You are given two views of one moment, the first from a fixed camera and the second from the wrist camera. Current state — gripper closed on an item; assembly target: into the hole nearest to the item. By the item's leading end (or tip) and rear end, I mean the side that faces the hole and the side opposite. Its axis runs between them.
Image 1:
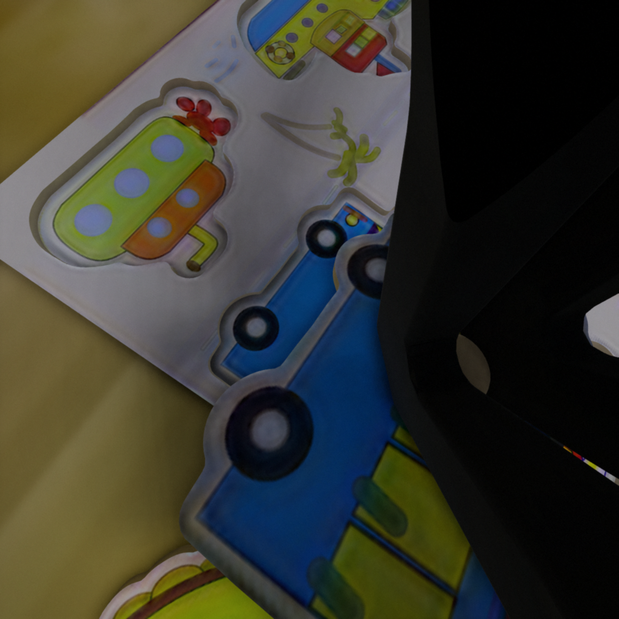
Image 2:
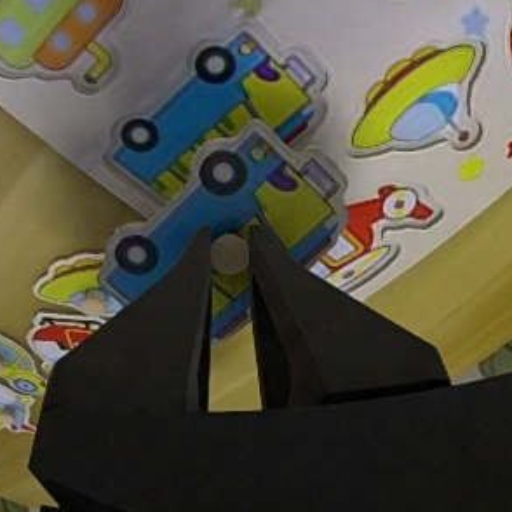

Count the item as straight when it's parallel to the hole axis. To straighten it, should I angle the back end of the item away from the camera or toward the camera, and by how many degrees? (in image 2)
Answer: Away from the camera, 16 degrees
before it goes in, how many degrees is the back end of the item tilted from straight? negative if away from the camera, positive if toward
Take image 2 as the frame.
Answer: +16°
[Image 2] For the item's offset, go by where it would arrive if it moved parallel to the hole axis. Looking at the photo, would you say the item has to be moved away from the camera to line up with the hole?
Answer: No
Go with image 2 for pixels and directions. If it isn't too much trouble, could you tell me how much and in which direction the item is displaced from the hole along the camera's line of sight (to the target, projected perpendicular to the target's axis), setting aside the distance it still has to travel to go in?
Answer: 22 mm away from the camera
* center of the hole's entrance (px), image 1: (345, 299)
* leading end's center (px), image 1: (416, 376)
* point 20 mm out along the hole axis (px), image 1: (365, 281)
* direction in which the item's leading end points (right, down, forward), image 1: [-0.06, 0.44, 0.90]
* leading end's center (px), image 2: (226, 238)
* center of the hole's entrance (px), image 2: (218, 128)
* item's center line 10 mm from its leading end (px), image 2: (228, 251)
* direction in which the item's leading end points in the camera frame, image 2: [-0.04, -0.21, 0.98]
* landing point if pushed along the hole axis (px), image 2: (221, 182)
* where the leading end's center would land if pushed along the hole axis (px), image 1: (363, 371)
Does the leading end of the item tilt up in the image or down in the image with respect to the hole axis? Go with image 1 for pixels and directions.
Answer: down
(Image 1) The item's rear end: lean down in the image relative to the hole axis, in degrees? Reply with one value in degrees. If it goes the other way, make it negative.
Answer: -16
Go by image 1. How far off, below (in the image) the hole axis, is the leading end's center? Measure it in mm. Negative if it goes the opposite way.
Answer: 22
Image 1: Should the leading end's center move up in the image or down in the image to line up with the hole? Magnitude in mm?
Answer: up, 22 mm
